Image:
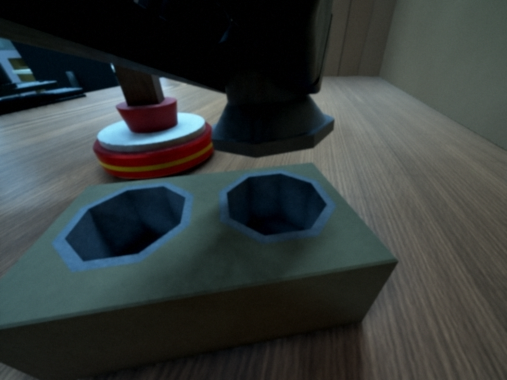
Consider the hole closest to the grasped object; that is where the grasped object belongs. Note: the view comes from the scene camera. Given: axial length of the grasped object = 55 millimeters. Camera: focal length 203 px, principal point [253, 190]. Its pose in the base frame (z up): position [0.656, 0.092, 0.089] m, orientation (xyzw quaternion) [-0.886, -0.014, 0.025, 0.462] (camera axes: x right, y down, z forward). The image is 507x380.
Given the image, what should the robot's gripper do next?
Tilt the grasped object's tail end 5° right and 2° towards the camera, pivoting on its bottom. Move the grasped object 2 mm right. Then push it straight in.
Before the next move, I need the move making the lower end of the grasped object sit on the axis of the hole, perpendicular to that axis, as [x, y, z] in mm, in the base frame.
[2.3, -0.4, 0.0]
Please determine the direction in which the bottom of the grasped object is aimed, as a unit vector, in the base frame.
[0.09, -0.04, -1.00]
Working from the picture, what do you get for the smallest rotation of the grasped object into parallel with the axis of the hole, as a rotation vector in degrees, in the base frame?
[2, 5, 0]
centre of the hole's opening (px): [274, 198]
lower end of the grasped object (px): [269, 133]
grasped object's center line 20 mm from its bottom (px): [264, 63]
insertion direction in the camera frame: [0.03, 0.82, 0.57]
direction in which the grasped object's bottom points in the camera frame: [0.12, 0.84, 0.53]
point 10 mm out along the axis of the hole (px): [274, 177]
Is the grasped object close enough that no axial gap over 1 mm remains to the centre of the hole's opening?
no
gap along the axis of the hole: 27 mm
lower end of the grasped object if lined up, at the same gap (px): [276, 134]
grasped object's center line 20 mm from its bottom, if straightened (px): [270, 63]
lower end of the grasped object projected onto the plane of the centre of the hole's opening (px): [268, 197]
